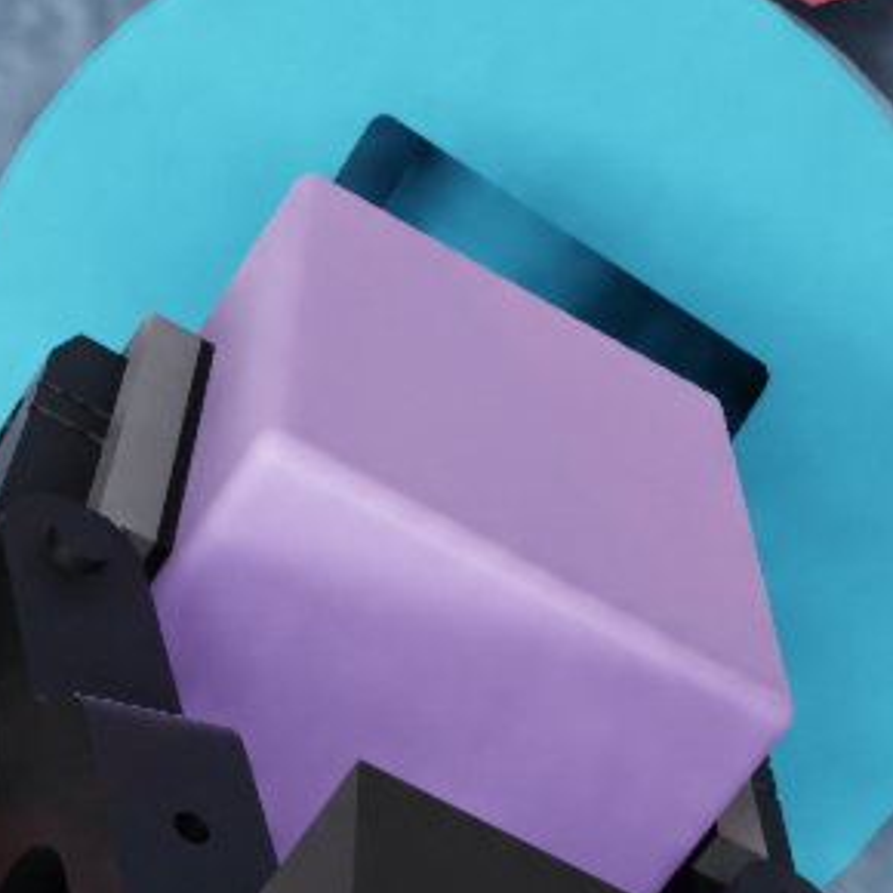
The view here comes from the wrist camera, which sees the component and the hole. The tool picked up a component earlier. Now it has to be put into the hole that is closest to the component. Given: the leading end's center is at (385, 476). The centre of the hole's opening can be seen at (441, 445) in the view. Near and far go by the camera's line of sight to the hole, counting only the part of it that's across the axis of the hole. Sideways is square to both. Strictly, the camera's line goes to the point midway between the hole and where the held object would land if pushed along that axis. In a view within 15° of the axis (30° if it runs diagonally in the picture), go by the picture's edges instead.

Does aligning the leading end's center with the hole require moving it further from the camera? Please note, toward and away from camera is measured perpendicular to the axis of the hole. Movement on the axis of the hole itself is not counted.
Yes
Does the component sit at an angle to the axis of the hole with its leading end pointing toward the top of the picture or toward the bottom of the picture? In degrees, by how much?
Up, 26°
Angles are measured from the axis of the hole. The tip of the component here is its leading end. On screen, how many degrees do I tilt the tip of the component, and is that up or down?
26°, down
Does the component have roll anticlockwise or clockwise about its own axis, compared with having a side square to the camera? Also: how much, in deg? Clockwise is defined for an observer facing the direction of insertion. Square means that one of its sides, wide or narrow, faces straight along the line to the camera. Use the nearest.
Clockwise, 29°
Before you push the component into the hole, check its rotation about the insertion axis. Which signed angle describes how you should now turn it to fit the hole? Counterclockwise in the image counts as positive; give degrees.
+2°
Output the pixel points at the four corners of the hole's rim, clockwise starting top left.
(378, 107), (776, 371), (507, 798), (125, 516)
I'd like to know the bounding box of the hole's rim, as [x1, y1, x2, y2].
[125, 107, 776, 798]
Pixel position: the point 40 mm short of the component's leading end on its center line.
(371, 730)
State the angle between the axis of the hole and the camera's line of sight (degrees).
17°
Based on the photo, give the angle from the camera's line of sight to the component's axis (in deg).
32°
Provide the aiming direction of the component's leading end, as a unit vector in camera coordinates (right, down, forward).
[-0.05, -0.30, 0.95]
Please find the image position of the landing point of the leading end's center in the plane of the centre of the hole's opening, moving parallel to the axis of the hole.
(450, 438)
